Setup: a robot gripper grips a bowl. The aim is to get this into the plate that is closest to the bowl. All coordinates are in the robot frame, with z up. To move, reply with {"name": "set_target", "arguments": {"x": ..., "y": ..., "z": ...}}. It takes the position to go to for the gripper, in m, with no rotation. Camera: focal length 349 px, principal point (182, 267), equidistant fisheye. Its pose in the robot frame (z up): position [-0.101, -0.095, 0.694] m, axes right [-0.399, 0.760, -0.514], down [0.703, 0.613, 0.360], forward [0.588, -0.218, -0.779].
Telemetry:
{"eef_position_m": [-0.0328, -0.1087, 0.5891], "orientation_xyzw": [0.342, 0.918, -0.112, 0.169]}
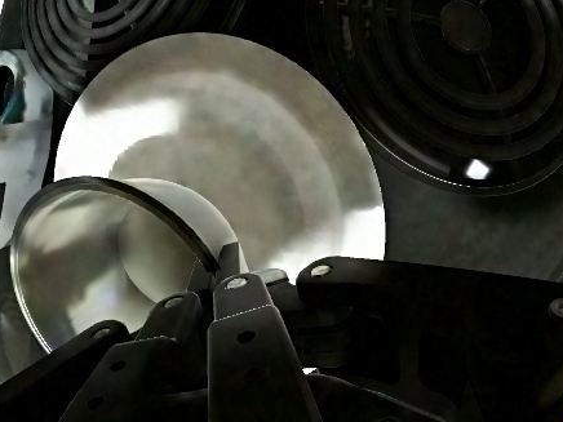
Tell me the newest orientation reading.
[0.342, 0.918, -0.112, 0.169]

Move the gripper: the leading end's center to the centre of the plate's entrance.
{"name": "set_target", "arguments": {"x": -0.0220, "y": -0.1258, "z": 0.5531}}

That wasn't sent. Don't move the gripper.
{"name": "set_target", "arguments": {"x": -0.0328, "y": -0.1087, "z": 0.5891}}
